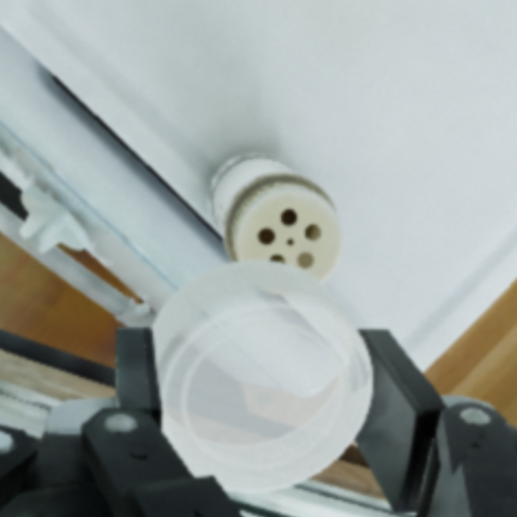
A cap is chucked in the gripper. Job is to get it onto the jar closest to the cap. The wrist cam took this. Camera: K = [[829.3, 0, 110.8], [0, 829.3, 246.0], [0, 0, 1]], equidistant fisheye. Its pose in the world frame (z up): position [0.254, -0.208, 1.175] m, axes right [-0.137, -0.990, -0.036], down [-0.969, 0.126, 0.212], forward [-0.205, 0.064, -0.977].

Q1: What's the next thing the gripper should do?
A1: Tilt the cap's tail end 3° to the left and 6° toward the top of the picture, pivoting on its leading end. Move the cap 30 mm to the right and 1 mm toward the bottom of the picture. Then slide it straight on.

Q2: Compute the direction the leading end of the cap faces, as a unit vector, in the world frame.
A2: [0.10, 0.04, -0.99]

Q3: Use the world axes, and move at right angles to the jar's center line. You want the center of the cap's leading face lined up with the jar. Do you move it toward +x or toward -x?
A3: -x

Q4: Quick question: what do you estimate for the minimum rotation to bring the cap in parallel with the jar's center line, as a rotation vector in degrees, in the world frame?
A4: [-2, 6, 0]

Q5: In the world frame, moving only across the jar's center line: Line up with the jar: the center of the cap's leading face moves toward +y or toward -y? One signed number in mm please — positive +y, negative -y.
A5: -30

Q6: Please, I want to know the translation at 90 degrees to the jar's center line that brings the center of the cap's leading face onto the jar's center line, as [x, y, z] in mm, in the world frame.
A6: [-5.0, -30.0, 0.0]
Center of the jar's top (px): (290, 242)
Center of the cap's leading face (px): (248, 359)
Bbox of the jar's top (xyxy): [236, 187, 343, 295]
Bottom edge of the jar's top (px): (287, 296)
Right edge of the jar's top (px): (344, 242)
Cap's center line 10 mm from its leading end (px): (257, 381)
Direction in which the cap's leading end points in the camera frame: [-0.01, -0.31, 0.95]

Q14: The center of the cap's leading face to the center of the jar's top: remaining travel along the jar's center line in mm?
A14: Unclear at this size: roughly 112 to 143 mm. A closer look would help.
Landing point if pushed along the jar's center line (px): (205, 239)
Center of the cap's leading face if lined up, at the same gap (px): (388, 361)
